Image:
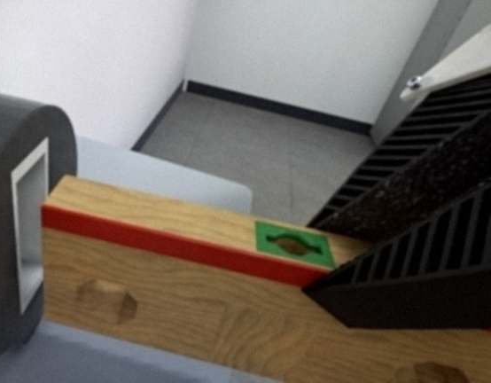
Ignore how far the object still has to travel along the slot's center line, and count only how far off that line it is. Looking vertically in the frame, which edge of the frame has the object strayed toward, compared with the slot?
The bottom edge
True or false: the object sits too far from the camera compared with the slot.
True
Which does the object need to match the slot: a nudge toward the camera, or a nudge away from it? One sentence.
It needs a nudge toward the camera.
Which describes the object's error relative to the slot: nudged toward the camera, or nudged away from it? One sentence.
It's nudged away from the camera.
